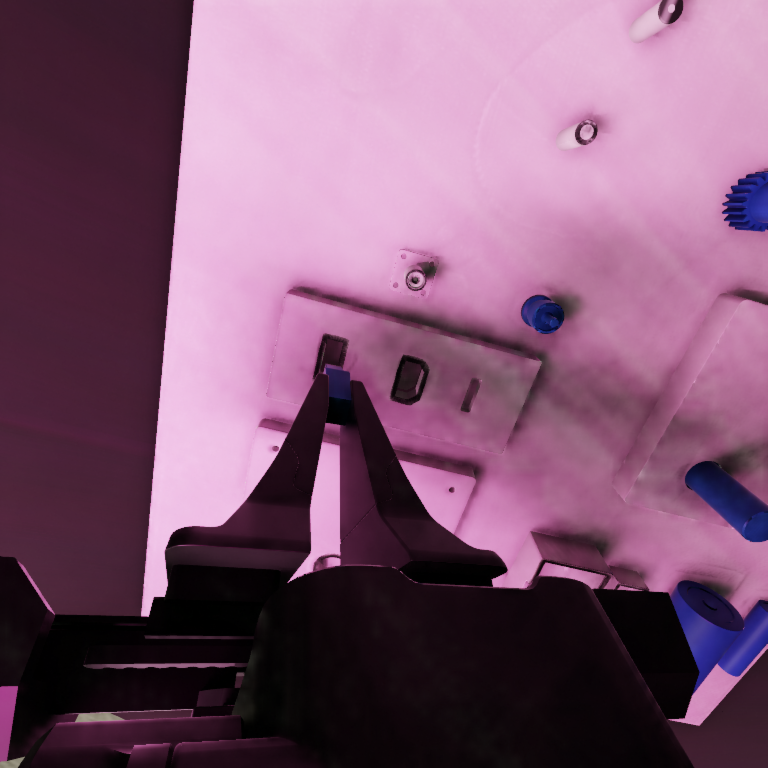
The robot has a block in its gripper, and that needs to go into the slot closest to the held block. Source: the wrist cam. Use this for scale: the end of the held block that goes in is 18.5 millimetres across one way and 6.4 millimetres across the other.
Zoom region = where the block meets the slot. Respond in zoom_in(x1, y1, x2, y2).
zoom_in(270, 290, 410, 430)
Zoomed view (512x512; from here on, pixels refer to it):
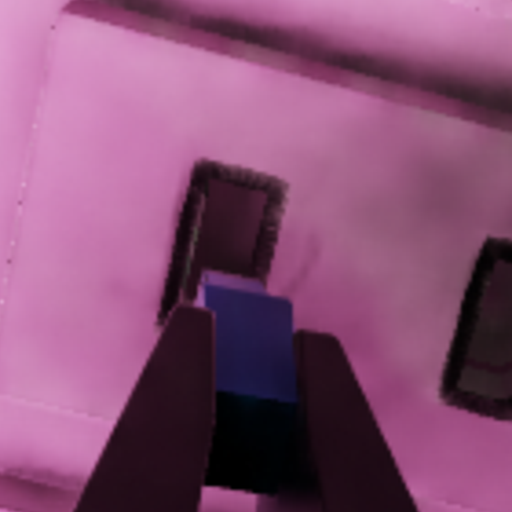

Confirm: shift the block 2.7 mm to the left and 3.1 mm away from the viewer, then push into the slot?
No. That move goes the wrong way. Swing the block's rear end 11° to the left and 8° away from the viewer, pivoting on its leading end. Shift the block 2.7 mm to the left and 3.1 mm toward the viewer. Then push it straight in.

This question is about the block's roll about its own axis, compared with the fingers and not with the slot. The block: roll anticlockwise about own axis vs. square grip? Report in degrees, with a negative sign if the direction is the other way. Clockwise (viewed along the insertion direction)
0
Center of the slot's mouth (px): (219, 259)
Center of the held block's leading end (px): (213, 353)
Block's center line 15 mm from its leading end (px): (228, 400)
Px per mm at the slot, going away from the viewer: 7.7
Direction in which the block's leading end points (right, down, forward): [-0.22, -0.32, 0.92]
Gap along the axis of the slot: 20.4 mm
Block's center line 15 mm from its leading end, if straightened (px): (195, 410)
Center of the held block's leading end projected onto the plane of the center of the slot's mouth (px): (233, 288)
